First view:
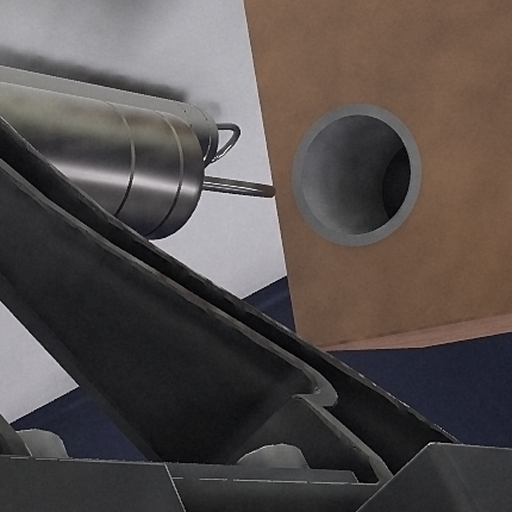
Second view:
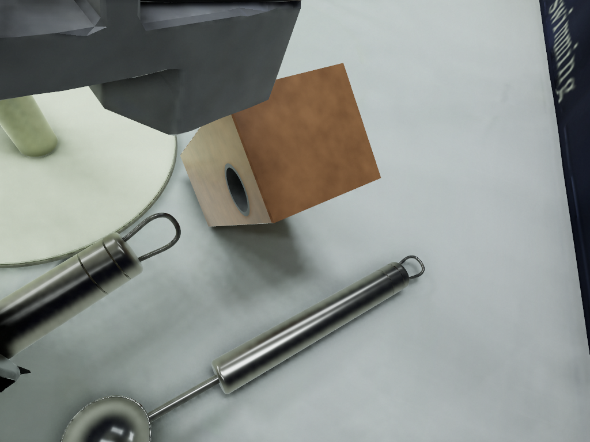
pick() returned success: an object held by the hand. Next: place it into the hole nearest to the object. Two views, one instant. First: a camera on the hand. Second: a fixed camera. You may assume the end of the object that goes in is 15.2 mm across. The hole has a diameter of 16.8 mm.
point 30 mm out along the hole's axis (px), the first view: (246, 153)
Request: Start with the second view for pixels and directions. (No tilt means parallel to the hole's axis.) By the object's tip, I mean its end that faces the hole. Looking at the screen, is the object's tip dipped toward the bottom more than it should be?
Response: No
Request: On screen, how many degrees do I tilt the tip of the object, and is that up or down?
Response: 12°, down
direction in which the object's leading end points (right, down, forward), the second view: [0.78, -0.55, 0.29]
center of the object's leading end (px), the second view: (177, 221)
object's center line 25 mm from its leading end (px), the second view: (105, 266)
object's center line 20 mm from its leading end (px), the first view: (142, 173)
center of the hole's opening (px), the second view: (236, 190)
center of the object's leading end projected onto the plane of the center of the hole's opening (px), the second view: (242, 197)
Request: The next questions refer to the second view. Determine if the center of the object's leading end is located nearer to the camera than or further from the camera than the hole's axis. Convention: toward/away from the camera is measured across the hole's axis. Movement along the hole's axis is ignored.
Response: nearer
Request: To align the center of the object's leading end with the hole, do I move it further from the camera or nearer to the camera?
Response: further
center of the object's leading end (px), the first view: (257, 190)
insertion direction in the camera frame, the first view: [0.55, 0.06, 0.83]
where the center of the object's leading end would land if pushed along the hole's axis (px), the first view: (340, 203)
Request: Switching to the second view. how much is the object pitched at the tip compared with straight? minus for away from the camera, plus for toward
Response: +4°
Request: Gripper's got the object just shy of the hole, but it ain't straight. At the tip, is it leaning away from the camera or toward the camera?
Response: Toward
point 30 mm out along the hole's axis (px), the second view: (152, 220)
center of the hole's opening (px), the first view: (354, 174)
